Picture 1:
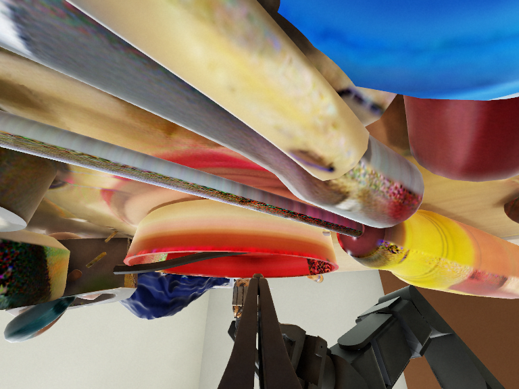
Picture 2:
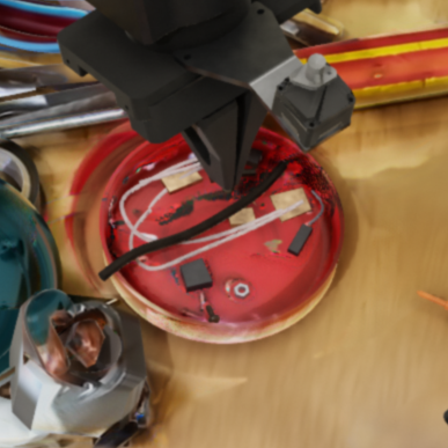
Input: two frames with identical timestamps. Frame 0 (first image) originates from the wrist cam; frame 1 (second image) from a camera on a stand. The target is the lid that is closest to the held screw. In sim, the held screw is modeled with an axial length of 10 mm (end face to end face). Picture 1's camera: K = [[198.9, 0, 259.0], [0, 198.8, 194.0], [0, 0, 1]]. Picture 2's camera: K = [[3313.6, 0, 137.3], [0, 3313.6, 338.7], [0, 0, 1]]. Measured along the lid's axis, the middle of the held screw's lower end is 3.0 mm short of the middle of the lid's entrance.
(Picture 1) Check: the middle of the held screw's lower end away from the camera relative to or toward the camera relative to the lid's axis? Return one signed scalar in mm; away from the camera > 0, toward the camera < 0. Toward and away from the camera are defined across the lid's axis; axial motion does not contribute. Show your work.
Picture 1: leading end at (258, 273), lid at (236, 269)
Picture 2: leading end at (228, 190), lid at (221, 222)
Let g be the gap along the axis, d the offset away from picture 1's camera, and s the offset to the right in picture 1
s ≈ 11.9 mm
In picture 1 it looks 1.7 mm out along the axis: 0.99 g + 0.11 d - 0.01 s = 1.7
In picture 2 it looks 15.2 mm out along the axis: 0.54 g - 0.64 d + 0.54 s = 15.2
Solving: g = 3.1 mm, d = -11.1 mm
=> -11.1

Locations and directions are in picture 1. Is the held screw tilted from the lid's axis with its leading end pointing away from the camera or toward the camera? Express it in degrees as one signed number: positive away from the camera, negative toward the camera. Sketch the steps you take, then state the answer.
If it were straight, the held screw would be seen about 84° from end-on
It's seen about 81° from end-on
Its back end leans 84 - 81 = 3° toward the camera, so its leading end points away from the camera
=> 3

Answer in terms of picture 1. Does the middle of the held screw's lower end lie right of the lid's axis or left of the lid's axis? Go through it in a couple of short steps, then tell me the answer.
Leading end at (258, 273), lid at (236, 269)
Gap along the axis ≈ 3.0 mm
Pushed straight in, it lands at (258, 267)
Its miss has a component of 21.5 px right
Scale that way ≈ 1.8 px/mm
Offset = 21.5 / 1.8 = 11.9 mm
=> right

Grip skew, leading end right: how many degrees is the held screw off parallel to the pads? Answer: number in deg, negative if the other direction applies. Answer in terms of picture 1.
0
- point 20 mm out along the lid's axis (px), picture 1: (234, 309)
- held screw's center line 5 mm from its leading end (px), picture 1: (257, 284)
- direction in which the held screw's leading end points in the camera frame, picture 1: [0.02, -0.86, 0.52]
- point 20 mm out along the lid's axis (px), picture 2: (223, 199)
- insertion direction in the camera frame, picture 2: [-0.01, 0.51, 0.86]
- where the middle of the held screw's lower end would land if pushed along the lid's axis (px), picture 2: (228, 193)
